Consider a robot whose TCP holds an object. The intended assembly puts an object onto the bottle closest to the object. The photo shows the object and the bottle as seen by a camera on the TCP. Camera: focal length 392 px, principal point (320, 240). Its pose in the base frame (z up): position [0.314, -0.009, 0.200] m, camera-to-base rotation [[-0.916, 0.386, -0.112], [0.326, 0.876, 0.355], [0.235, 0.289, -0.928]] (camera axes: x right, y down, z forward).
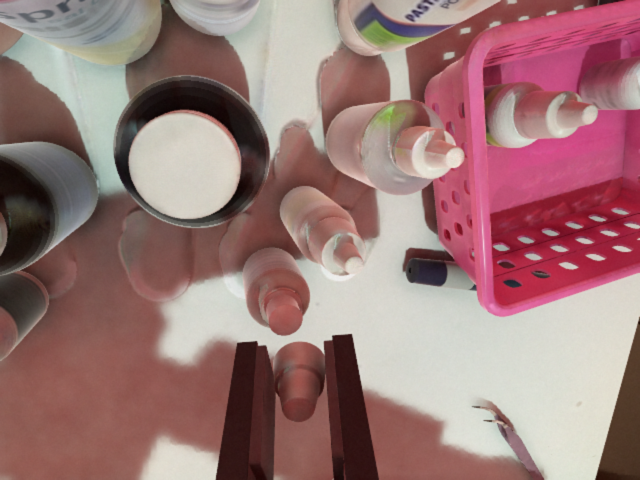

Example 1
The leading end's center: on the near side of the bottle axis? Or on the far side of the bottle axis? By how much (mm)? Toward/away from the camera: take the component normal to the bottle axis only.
far side, 7.1 mm
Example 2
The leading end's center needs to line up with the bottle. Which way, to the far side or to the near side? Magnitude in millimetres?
near side, 7.1 mm
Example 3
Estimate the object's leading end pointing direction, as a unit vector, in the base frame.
[-0.20, 0.05, -0.98]
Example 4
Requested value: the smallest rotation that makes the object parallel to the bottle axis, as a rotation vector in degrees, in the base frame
[-3, -12, 0]
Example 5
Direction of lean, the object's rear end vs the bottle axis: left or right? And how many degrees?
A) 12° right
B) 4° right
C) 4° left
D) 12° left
D
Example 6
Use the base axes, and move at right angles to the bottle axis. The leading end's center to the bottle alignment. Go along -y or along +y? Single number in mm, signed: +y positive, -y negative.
-7.1
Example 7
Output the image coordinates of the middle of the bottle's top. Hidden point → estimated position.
(285, 320)
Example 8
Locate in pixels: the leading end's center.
(299, 363)
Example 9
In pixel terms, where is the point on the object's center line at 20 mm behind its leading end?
(298, 401)
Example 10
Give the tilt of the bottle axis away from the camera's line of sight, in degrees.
30°
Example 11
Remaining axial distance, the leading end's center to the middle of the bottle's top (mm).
21.0 mm
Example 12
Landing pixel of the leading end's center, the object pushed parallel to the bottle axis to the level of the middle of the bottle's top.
(290, 334)
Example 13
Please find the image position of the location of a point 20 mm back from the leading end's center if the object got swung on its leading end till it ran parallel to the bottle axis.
(311, 399)
